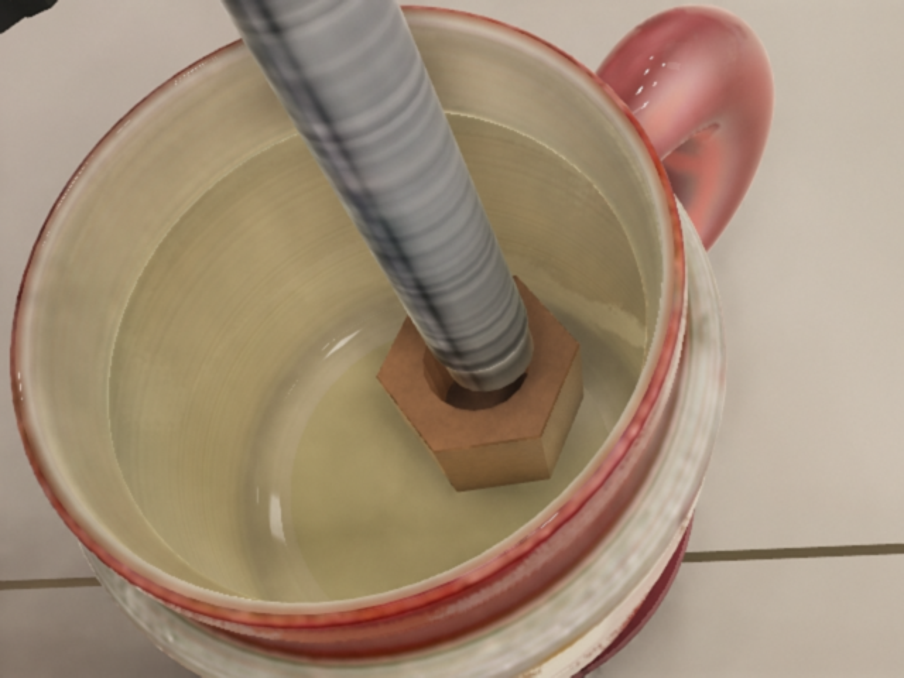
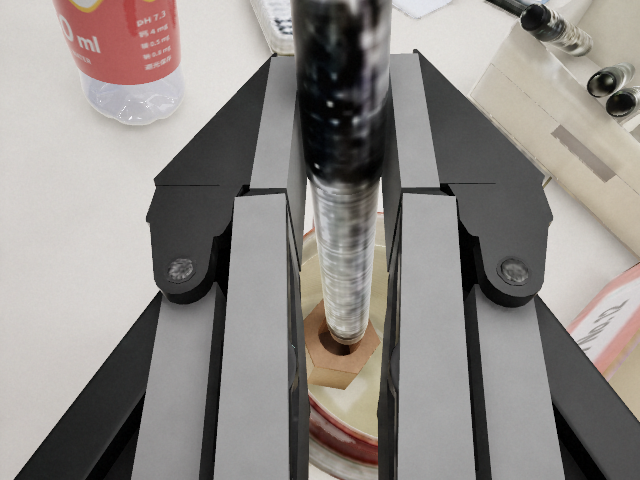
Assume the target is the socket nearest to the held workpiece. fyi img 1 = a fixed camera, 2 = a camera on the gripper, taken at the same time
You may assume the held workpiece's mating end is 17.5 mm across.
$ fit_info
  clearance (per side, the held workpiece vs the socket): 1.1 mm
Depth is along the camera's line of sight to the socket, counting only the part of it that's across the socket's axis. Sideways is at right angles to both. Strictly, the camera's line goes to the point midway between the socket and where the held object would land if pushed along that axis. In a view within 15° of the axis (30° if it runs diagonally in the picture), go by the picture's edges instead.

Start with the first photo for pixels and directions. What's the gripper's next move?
Tilt the held workpiece's top 6 degrees right and 12 degrees toward the camera, pivoting on its bottom. Shift the held workpiece 3 mm left and 2 mm away from the camera. Then guide it straight in.

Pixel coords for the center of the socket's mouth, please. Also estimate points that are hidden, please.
x=476, y=359

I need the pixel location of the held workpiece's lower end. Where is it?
x=492, y=358

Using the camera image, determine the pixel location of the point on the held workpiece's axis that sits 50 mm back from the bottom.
x=388, y=154

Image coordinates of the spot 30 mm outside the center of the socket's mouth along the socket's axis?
x=448, y=278

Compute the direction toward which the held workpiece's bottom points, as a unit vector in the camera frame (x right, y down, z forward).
[0.31, 0.56, 0.77]

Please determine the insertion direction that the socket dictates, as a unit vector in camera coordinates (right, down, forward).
[0.17, 0.43, 0.89]

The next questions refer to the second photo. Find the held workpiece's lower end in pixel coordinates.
x=347, y=328

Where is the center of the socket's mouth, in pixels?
x=340, y=333

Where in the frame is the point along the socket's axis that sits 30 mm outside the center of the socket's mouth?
x=356, y=305

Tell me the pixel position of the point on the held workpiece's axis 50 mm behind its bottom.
x=346, y=273

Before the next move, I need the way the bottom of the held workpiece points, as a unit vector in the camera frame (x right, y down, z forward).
[0.06, 0.56, 0.83]

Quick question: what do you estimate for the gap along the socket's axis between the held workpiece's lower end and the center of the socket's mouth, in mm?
2 mm

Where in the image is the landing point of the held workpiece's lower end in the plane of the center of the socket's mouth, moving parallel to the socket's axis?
x=346, y=330

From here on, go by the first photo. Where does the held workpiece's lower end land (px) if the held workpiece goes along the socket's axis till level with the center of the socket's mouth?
x=494, y=363
